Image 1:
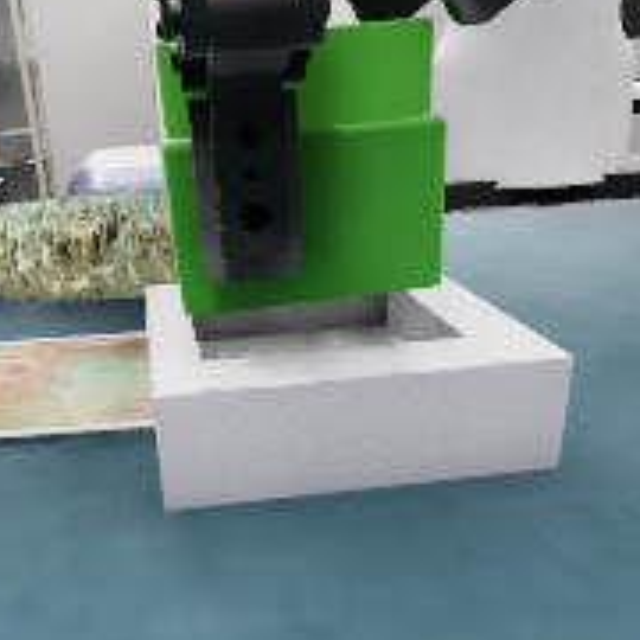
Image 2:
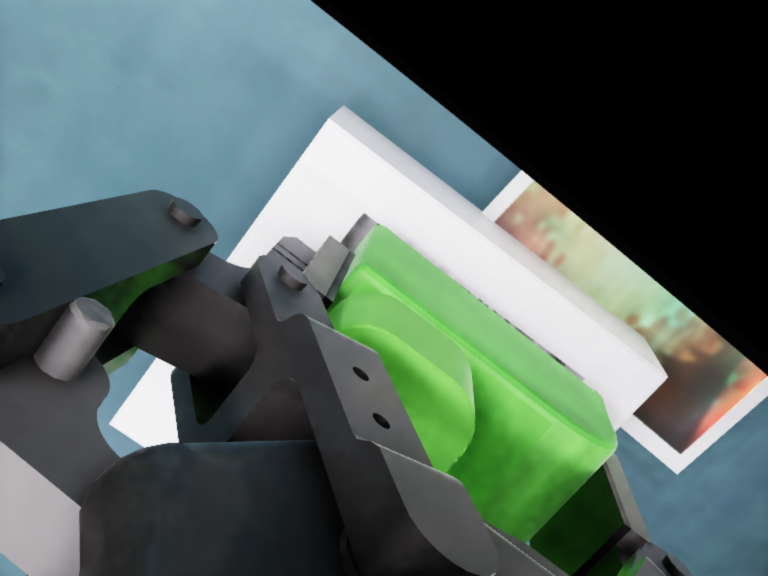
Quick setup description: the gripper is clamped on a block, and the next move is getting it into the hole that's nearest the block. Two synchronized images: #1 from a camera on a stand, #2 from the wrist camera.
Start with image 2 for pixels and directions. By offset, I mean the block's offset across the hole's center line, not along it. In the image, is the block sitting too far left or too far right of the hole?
Right

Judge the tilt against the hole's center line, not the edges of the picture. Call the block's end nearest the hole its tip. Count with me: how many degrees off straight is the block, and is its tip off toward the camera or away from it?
3 degrees, away from the camera.

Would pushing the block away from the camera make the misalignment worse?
No
